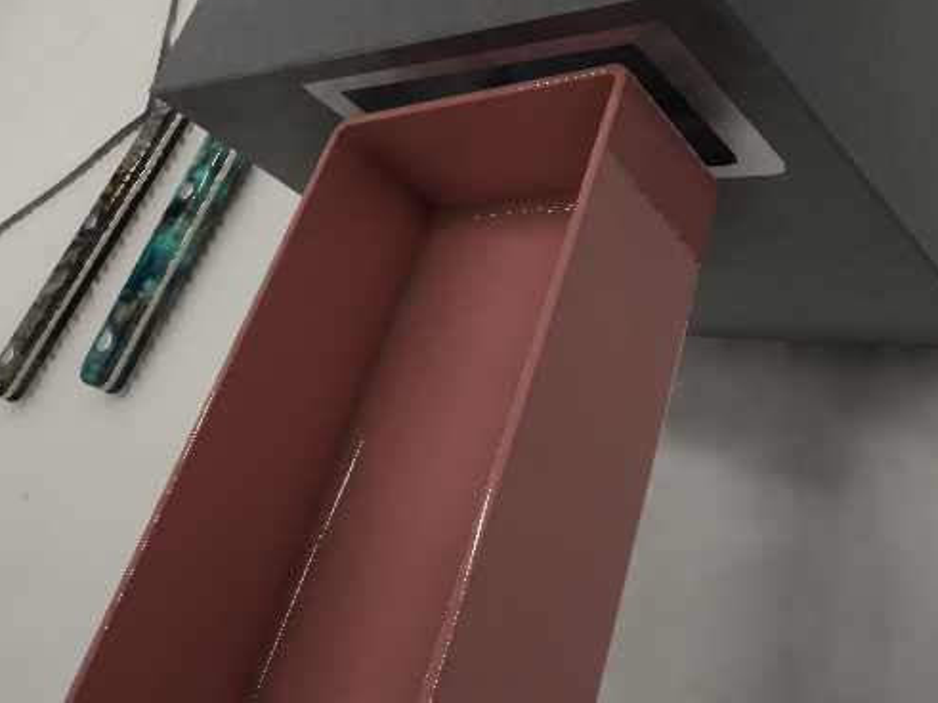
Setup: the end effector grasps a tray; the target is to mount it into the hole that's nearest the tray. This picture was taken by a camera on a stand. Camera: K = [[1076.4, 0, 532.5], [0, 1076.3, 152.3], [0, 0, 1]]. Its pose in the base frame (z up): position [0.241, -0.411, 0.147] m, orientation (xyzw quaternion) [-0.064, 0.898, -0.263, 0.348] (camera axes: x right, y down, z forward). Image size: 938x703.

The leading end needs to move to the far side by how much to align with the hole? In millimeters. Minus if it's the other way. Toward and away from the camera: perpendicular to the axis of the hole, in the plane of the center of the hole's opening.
-0.2
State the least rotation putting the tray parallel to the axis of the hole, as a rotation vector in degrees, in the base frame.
[-4, 0, -4]
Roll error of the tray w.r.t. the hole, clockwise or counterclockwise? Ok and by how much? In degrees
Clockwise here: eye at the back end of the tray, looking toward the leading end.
clockwise, 1 degree
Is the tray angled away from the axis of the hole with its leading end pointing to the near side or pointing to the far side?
far side
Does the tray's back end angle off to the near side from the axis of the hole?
yes
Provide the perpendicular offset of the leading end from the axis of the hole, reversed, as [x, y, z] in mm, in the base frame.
[-0.2, 0.0, 0.1]
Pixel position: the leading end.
(522, 146)
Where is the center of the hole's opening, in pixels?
(529, 125)
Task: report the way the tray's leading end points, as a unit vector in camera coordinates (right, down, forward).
[0.29, -0.81, 0.51]
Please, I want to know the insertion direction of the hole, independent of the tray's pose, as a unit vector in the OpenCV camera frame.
[0.30, -0.85, 0.43]
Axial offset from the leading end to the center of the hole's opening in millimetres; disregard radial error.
2.8 mm
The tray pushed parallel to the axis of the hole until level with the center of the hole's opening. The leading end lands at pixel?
(529, 126)
